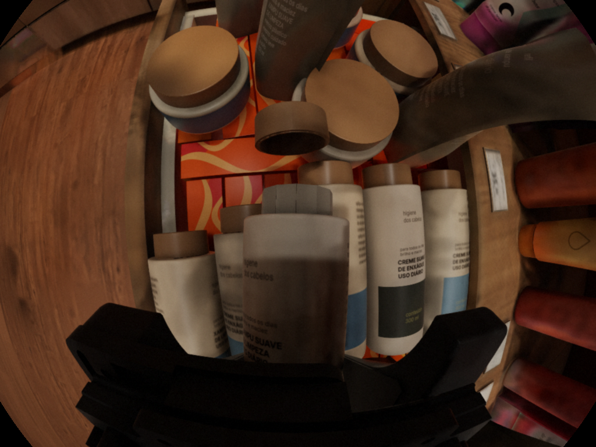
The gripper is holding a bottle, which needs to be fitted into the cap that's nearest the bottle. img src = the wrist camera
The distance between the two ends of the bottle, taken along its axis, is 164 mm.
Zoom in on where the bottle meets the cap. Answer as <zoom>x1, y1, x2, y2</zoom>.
<zoom>140, 40, 480, 380</zoom>
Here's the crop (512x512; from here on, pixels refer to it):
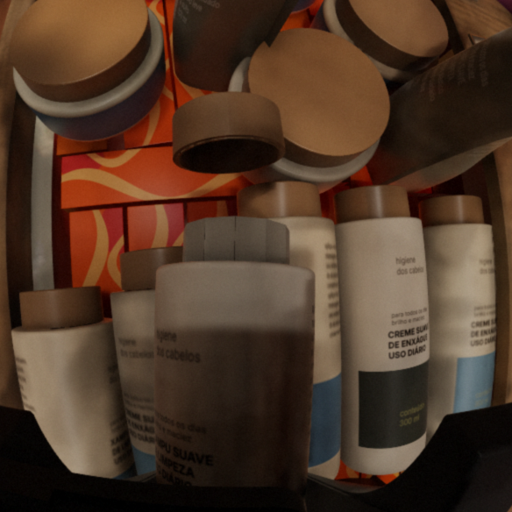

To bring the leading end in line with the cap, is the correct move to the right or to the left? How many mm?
0.6 mm left

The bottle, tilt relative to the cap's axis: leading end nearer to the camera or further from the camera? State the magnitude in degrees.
5.0° further

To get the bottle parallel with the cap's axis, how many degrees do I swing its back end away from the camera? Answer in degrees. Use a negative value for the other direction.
5.0

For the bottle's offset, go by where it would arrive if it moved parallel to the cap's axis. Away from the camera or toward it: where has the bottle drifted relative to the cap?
Toward it

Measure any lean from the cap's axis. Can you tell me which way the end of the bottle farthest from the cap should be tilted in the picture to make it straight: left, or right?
Right

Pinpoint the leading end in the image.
(236, 229)

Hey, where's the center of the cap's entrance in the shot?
(229, 158)

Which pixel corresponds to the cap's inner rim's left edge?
(178, 163)

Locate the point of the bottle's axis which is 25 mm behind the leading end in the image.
(235, 296)

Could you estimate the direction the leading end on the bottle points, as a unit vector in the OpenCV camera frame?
[0.02, -1.00, 0.10]

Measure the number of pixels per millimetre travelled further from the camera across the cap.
0.8

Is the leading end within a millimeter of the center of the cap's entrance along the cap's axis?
no

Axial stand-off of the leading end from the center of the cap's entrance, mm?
30.5 mm

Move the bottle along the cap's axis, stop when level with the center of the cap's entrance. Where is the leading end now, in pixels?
(230, 153)

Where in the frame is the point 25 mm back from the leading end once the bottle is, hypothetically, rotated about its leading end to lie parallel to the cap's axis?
(241, 296)

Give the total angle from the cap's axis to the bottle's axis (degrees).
7.5
